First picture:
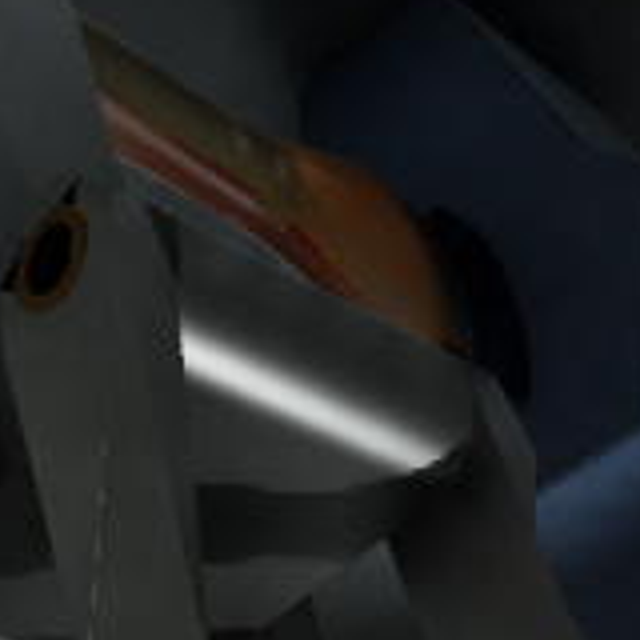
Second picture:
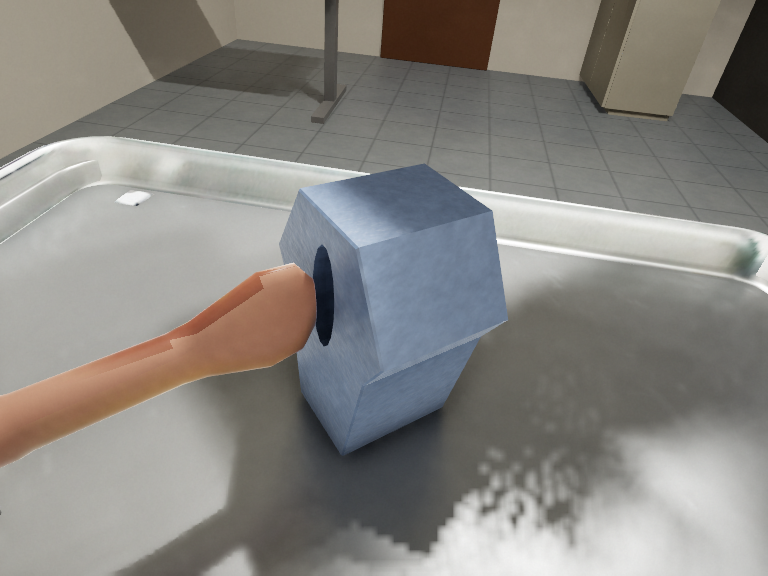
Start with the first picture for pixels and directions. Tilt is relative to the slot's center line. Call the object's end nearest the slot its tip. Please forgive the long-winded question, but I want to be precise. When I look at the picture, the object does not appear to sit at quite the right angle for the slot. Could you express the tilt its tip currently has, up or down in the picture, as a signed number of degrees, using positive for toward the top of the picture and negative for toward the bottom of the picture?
+2.2°
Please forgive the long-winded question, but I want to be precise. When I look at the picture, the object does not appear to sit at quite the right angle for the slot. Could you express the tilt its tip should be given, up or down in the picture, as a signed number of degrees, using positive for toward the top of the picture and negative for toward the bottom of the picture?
-2.2°
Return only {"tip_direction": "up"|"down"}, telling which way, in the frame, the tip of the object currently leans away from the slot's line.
{"tip_direction": "up"}
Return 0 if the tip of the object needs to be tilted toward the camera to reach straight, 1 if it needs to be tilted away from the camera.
1
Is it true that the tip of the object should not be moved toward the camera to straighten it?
Yes
